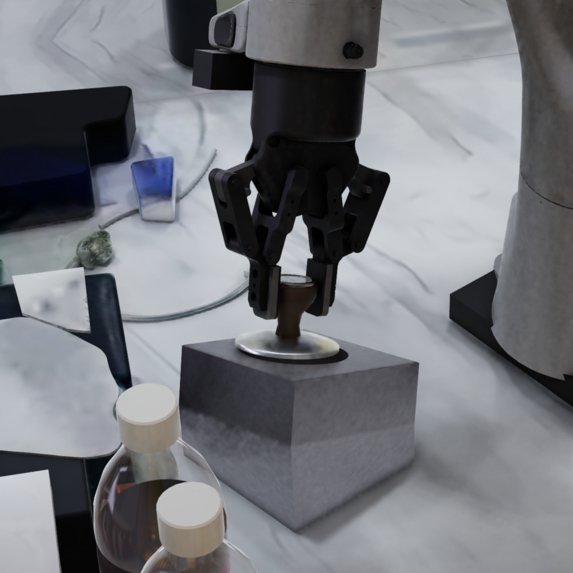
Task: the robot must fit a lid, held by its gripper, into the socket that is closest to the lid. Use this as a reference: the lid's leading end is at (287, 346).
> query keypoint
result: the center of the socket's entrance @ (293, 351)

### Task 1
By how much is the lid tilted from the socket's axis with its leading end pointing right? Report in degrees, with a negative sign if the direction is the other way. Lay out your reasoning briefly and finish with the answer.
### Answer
Leading end at (287, 346)
30 mm back along its center line: (289, 304)
If it were straight, that would be at (289, 304)
The difference has a component of 0.1 px right
At about 1.45 px/mm, that's 0.1 / 1.45 = 0.1 mm
Its tail end leans asin(0.1 / 30) = 0° that way
Answer: 0
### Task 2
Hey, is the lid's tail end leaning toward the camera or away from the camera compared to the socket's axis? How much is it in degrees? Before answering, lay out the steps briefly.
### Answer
If it were straight, the lid would be seen about 77° from end-on
It's seen about 77° from end-on
Its tail end leans 77 - 77 = 0°
Answer: 0°
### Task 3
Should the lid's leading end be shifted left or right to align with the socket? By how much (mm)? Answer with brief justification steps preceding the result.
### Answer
Leading end at (287, 346), socket at (293, 351)
Gap along the axis ≈ 2.8 mm
Pushed straight in, it lands at (286, 350)
Its miss has a component of 6.7 px left
Scale that way ≈ 1.44 px/mm
Offset = 6.7 / 1.44 = 4.7 mm
Answer: 4.7 mm right
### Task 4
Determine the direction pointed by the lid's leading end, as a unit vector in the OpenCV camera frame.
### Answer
[-0.07, 0.98, 0.20]
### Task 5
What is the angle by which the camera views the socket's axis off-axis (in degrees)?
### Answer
77
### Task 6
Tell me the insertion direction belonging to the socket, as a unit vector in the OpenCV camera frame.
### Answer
[-0.06, 0.98, 0.19]
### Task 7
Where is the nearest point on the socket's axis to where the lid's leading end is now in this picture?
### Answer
(293, 347)
